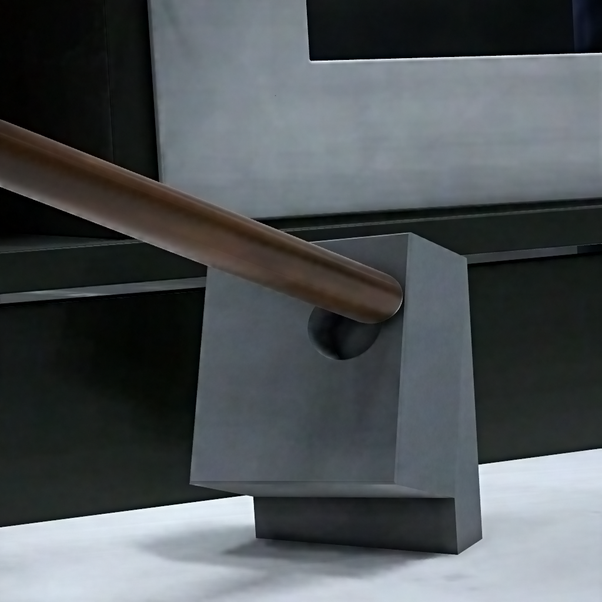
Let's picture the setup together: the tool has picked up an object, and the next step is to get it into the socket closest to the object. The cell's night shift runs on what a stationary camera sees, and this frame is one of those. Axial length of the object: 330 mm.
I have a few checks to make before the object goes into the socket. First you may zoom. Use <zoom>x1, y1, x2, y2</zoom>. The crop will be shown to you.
<zoom>250, 200, 530, 480</zoom>
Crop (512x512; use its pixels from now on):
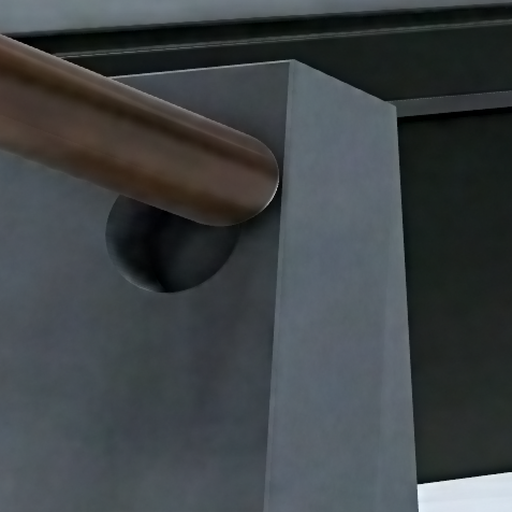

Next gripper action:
Move the object 8.5 mm toward the bottom of the picture and 7.7 mm further from the camera. Then push it straight in.

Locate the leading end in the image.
[233, 182]

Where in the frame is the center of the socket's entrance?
[171, 228]

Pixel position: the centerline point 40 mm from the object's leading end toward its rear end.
[62, 117]

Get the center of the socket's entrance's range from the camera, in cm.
42.0 cm

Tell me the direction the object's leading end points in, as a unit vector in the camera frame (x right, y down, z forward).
[0.55, 0.20, 0.81]

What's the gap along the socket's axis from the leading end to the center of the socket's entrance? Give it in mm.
1.4 mm

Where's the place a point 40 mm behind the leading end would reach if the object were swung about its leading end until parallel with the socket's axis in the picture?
[59, 114]

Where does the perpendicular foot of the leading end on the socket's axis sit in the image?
[166, 226]

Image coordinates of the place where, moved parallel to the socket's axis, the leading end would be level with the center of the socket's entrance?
[238, 184]
